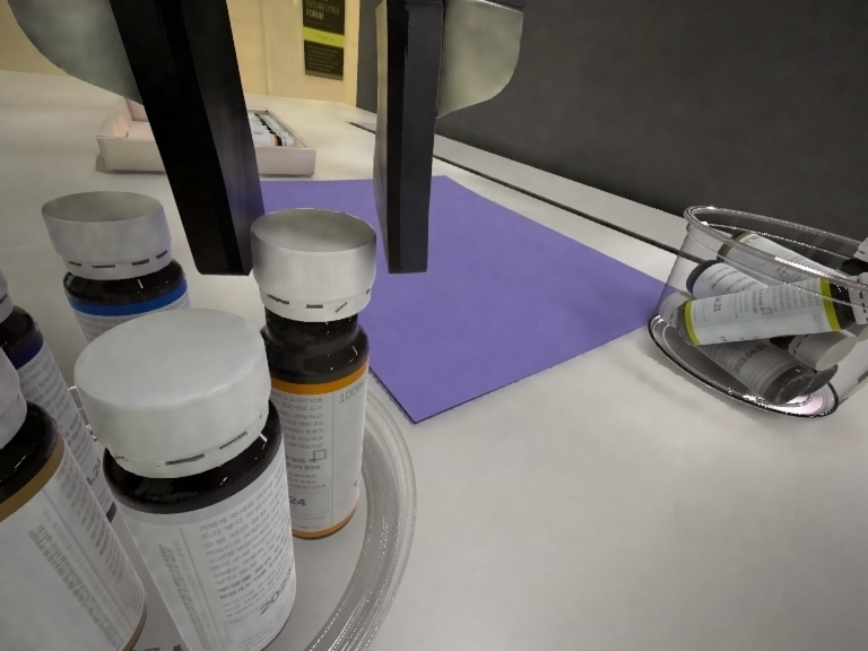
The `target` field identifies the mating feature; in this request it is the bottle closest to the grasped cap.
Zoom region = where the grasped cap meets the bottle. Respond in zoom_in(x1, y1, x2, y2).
zoom_in(210, 180, 380, 350)
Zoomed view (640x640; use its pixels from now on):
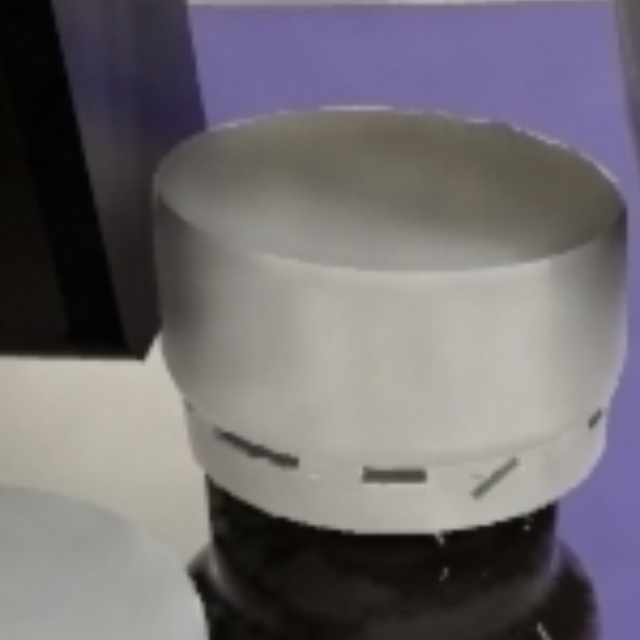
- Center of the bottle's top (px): (387, 467)
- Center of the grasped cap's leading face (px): (404, 426)
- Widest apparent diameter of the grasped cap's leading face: 418 px
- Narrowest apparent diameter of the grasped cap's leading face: 199 px
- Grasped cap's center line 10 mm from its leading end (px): (400, 246)
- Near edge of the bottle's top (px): (388, 563)
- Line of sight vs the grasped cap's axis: 60°
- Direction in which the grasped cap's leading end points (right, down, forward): [-0.14, 0.83, 0.54]
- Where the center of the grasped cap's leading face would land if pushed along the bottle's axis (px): (405, 486)
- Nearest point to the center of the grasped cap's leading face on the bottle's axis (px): (386, 407)
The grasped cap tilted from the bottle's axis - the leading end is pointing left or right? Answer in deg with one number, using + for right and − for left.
0
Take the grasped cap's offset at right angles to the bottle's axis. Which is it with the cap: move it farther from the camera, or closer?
Move it farther from the camera, 2.0 mm.
